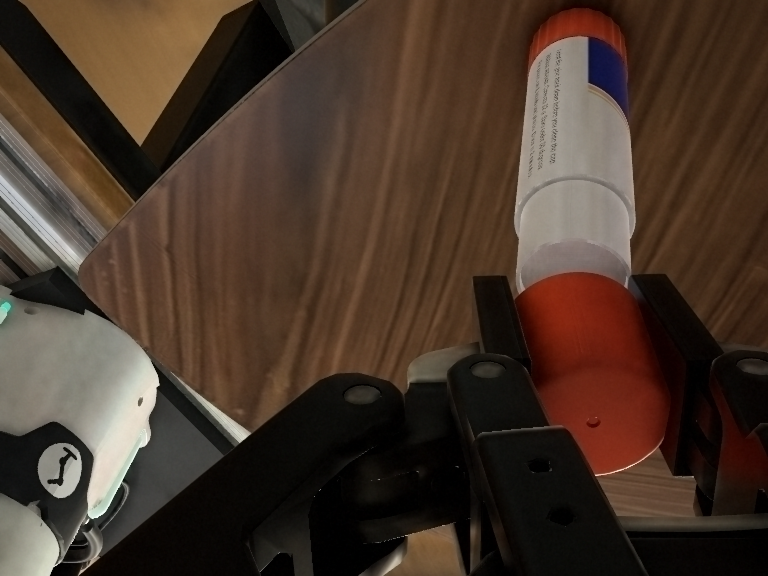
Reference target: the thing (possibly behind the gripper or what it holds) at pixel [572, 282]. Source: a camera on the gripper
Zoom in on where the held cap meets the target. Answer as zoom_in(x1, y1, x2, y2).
zoom_in(380, 160, 720, 500)
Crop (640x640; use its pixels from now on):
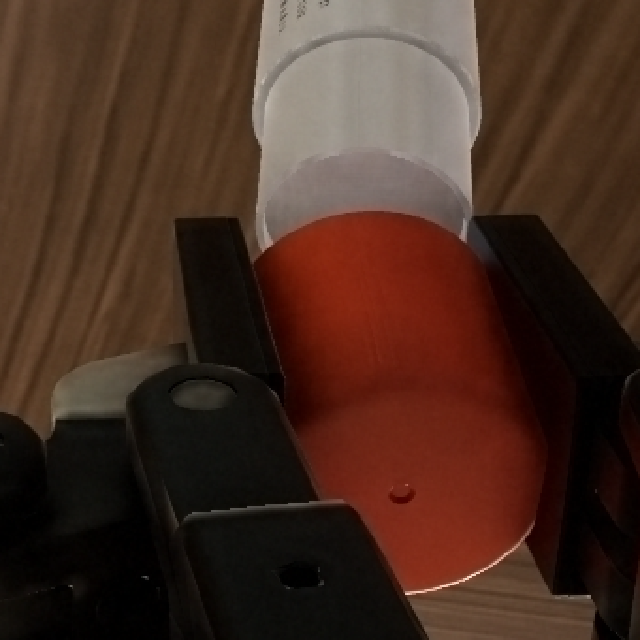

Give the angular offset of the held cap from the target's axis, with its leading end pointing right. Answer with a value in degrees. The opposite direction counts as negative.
-9

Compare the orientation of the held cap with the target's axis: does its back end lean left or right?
right

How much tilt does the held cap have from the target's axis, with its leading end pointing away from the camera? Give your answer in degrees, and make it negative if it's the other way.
8

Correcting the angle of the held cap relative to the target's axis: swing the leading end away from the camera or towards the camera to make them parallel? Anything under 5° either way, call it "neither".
towards

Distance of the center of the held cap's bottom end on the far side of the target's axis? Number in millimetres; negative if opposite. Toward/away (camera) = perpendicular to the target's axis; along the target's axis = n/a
-0.3

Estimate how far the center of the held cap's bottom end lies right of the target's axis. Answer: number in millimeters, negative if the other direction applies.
-0.2
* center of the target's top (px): (362, 229)
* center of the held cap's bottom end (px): (359, 319)
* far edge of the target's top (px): (361, 305)
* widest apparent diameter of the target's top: 219 px
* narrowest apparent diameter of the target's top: 157 px
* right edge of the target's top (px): (474, 231)
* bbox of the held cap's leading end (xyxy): [227, 209, 493, 419]
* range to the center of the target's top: 17.8 cm
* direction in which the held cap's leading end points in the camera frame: [0.04, -0.56, 0.83]
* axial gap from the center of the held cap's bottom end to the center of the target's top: 13.9 mm
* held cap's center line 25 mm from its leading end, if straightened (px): (356, 516)
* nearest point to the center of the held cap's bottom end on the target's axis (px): (361, 321)
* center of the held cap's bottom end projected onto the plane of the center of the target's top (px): (361, 227)
